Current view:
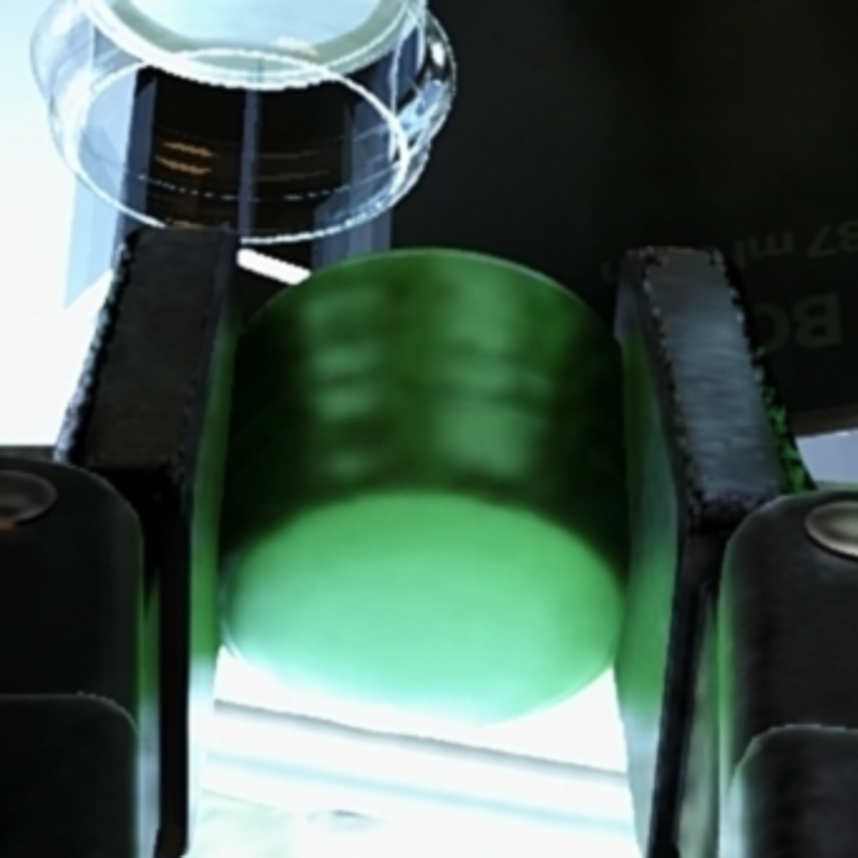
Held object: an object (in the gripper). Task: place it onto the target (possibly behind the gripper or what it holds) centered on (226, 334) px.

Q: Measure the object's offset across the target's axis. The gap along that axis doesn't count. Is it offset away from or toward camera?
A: Toward

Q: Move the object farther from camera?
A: Yes

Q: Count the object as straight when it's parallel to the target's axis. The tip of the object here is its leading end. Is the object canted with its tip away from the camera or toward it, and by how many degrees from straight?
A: Tip away from the camera, 15°

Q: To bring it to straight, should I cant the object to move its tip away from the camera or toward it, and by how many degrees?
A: Tip toward the camera, 15°

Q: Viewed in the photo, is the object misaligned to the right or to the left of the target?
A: Right

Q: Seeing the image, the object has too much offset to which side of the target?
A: The right

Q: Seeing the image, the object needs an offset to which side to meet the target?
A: The left
